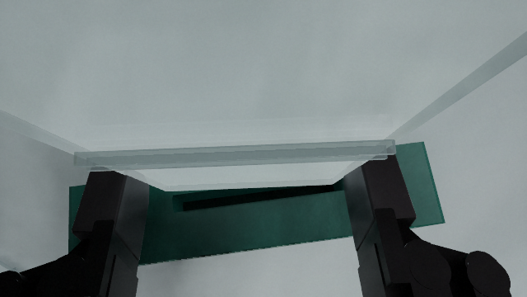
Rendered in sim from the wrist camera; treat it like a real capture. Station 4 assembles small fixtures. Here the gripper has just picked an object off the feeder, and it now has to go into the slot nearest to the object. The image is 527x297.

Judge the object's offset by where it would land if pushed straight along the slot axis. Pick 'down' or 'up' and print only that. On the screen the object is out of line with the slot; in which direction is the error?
up

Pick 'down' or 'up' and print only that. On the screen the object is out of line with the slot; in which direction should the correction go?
down

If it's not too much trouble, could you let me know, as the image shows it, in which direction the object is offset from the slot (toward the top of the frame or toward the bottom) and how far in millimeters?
Toward the top of the frame, 2 mm

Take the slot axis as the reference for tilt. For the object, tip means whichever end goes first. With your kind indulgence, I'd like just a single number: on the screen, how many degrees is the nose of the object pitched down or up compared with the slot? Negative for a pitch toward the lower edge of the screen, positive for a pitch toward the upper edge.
+3.5°

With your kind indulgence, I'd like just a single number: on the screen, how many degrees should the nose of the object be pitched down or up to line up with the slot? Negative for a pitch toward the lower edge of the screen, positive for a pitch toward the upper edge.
-3.5°

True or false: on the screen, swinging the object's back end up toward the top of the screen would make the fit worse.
False

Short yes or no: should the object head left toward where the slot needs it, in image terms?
No

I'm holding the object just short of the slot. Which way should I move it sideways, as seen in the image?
Right.

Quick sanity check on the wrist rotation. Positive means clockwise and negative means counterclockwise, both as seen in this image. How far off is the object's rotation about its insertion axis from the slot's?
5.2°

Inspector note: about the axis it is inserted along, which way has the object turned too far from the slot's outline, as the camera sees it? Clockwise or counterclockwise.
clockwise

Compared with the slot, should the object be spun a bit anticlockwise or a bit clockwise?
anticlockwise
